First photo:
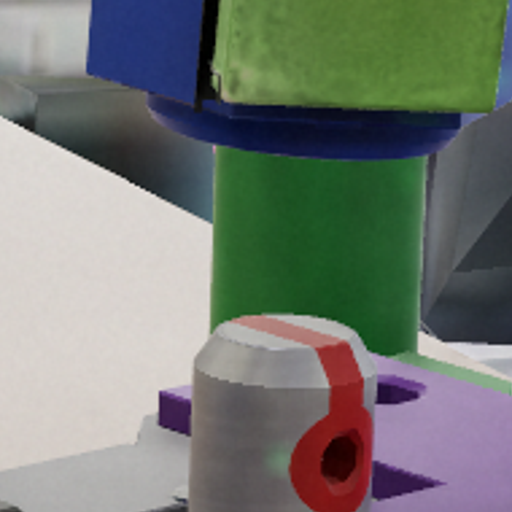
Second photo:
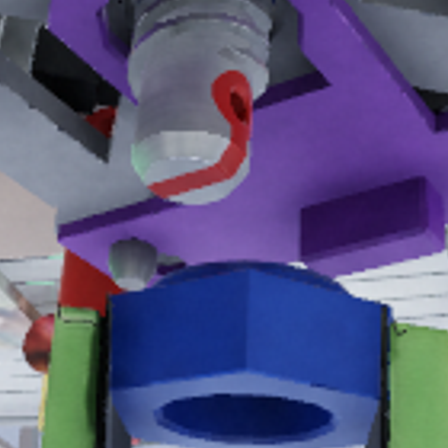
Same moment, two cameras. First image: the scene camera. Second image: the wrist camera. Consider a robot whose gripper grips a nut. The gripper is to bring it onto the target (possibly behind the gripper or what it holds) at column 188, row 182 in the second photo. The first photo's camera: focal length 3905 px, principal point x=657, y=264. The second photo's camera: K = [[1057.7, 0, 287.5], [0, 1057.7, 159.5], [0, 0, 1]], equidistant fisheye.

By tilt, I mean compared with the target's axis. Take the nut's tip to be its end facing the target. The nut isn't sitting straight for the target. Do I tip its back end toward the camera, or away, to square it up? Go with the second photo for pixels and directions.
Toward

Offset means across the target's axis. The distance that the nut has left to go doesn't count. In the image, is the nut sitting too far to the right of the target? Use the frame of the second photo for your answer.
Yes

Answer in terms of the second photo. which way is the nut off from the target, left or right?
right

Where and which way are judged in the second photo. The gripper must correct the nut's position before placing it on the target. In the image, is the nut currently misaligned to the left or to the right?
To the right

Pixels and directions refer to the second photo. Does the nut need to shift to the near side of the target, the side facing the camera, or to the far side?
near
